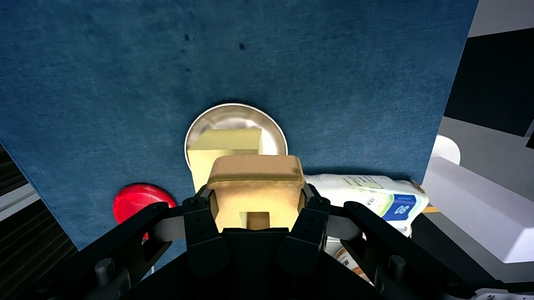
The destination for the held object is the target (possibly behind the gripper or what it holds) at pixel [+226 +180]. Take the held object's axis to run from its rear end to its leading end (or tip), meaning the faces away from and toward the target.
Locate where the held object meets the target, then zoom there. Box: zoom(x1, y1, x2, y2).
zoom(160, 30, 430, 300)
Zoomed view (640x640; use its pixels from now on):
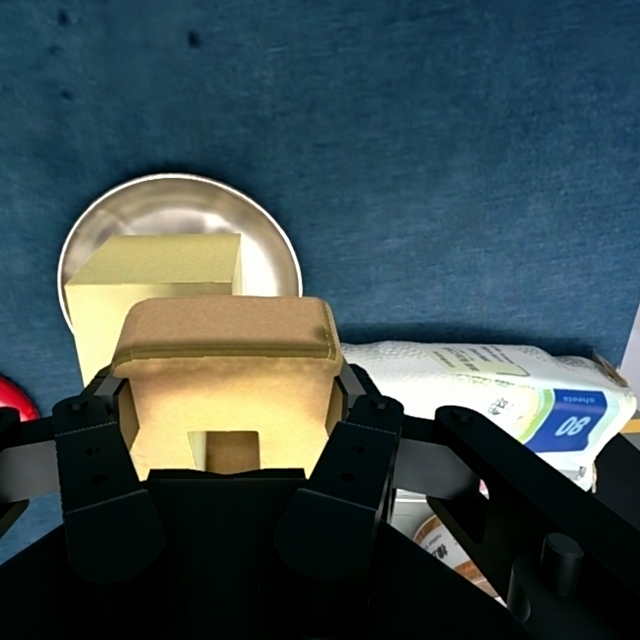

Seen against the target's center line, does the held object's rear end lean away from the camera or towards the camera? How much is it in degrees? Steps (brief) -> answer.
Leading end at (230, 394)
30 mm back along its center line: (228, 462)
If it were straight, that would be at (228, 449)
The difference has a component of 14.3 px away from the camera
At about 2.17 px/mm, that's 14.3 / 2.17 = 6.6 mm
Its rear end leans asin(6.6 / 30) = 13° that way, so its leading end points towards the camera
Answer: away, 13 degrees

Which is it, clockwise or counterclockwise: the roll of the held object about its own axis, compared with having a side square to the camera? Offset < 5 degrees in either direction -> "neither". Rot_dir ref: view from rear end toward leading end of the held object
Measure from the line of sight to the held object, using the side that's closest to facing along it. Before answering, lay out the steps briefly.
Across its leading end, its midline runs from (146, 395) to (313, 394)
Square to the camera, that would run from (146, 393) to (313, 396)
So it's rolled about 2° counterclockwise
Answer: neither

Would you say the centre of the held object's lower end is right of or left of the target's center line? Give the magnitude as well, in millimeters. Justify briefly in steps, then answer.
Leading end at (230, 394), target at (156, 356)
Gap along the axis ≈ 20.1 mm
Pushed straight on, it lands at (231, 366)
Its miss has a component of 75.6 px right
Scale that way ≈ 2.23 px/mm
Offset = 75.6 / 2.23 = 33.9 mm
Answer: right, 33.9 mm

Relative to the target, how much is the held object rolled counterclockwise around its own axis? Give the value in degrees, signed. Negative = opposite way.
0
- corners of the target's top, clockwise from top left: (63, 285), (235, 285), (236, 417), (87, 418)
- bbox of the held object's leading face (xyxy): [127, 292, 329, 467]
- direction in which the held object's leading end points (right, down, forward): [-0.02, -0.60, 0.80]
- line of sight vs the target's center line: 35 degrees
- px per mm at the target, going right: 2.3
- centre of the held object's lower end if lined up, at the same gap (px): (147, 384)
